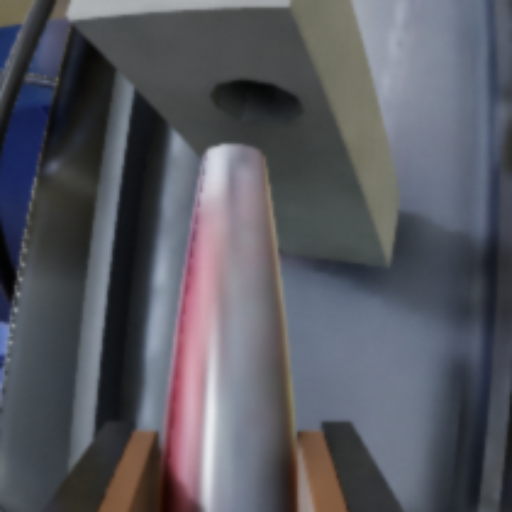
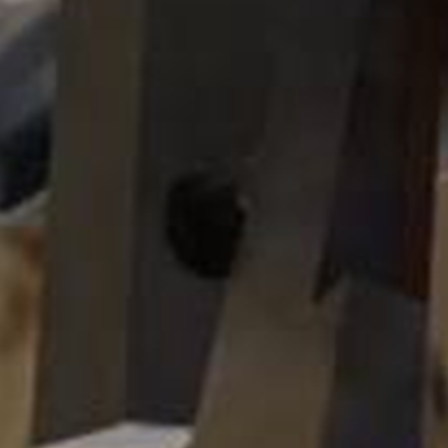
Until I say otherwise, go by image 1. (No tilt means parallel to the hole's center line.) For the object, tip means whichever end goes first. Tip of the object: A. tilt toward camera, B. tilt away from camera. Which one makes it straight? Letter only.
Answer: A
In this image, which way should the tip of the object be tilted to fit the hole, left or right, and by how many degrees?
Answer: Right, 9 degrees
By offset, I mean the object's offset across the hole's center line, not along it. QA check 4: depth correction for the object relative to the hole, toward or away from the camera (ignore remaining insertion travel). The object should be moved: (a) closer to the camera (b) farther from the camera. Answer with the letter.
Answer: a
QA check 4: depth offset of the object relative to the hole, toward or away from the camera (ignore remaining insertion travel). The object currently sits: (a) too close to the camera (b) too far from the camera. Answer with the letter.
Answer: b
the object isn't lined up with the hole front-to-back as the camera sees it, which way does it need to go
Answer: forward, toward the camera
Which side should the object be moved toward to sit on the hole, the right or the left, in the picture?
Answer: right
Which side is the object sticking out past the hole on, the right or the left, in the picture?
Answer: left
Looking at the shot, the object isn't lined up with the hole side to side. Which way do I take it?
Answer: Right
